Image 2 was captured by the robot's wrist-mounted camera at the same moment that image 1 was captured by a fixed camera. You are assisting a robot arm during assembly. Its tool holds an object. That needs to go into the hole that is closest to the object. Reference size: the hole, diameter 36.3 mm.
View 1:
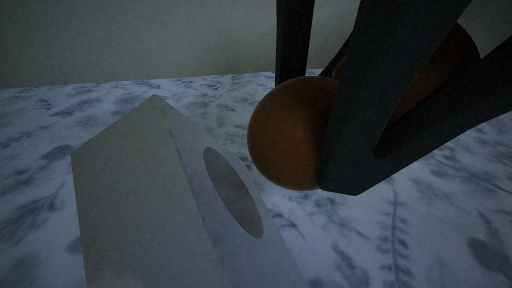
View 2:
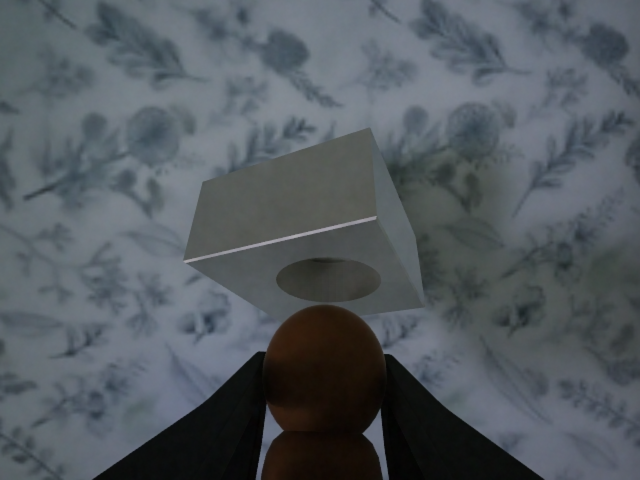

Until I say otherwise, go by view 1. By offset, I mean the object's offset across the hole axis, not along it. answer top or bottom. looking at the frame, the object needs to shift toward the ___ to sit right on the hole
bottom
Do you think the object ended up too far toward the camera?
Yes
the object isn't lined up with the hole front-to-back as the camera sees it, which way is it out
forward, toward the camera
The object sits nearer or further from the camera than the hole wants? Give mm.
Nearer, 4.8 mm.
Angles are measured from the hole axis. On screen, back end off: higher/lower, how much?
Lower, 3°
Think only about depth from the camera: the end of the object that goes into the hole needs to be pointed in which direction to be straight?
Away from the camera
